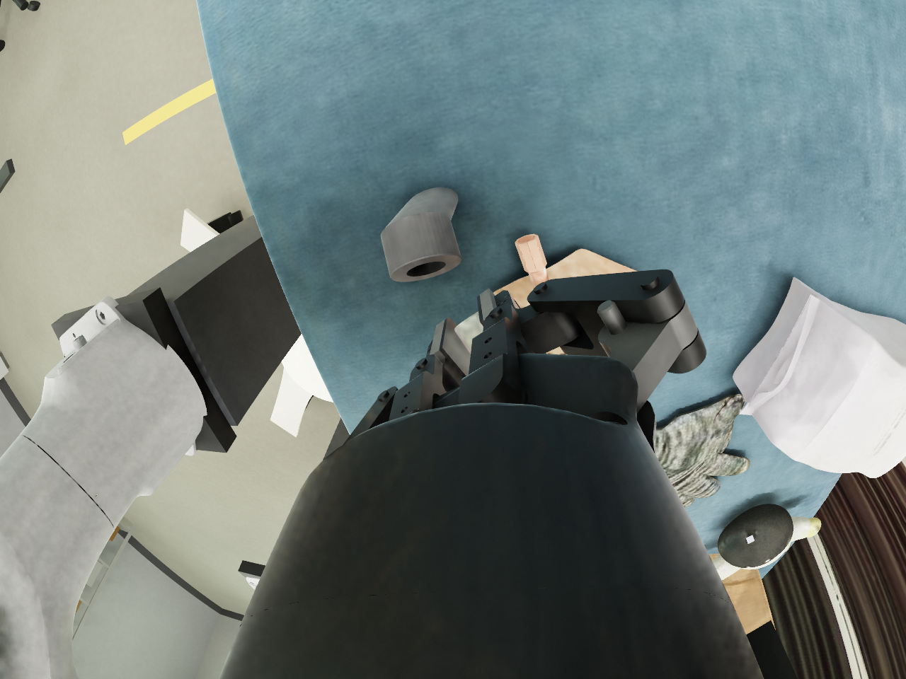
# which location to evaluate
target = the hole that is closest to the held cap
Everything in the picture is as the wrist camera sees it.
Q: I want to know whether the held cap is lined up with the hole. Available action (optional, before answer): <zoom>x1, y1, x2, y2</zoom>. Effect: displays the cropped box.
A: <zoom>380, 220, 520, 360</zoom>
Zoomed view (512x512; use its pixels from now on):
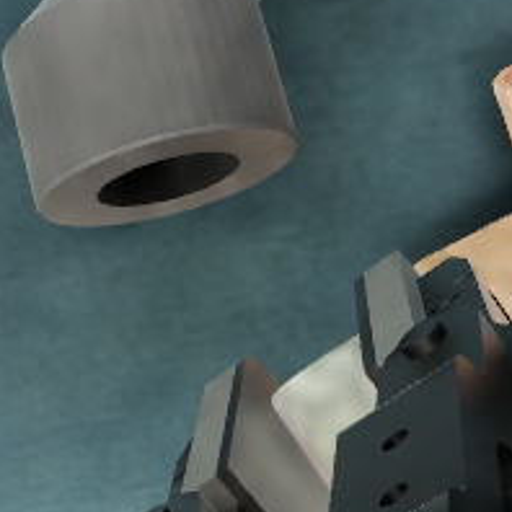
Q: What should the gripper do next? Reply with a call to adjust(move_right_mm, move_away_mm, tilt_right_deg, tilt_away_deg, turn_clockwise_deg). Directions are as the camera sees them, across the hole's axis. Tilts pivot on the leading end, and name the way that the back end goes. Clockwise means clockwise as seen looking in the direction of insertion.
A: adjust(-13.1, -5.6, -19, -3, 0)
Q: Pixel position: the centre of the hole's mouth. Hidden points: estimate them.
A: (168, 180)
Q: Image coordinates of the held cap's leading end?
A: (325, 359)
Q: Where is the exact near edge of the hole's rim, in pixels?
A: (160, 159)
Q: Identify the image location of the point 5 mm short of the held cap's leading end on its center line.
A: (348, 392)
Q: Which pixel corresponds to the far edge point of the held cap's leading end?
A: (324, 366)
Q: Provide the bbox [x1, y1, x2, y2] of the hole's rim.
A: [96, 152, 239, 206]
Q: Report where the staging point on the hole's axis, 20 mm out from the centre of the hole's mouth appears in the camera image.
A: (208, 333)
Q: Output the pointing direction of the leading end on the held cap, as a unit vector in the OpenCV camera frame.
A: [-0.55, -0.83, 0.05]
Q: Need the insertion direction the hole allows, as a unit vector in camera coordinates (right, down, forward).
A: [-0.26, -0.96, 0.09]
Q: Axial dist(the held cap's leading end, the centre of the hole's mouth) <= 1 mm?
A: No
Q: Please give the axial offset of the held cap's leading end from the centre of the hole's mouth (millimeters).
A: 26.1
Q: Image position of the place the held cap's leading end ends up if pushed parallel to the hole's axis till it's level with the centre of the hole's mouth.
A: (272, 164)
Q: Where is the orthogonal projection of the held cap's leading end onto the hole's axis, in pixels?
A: (221, 381)
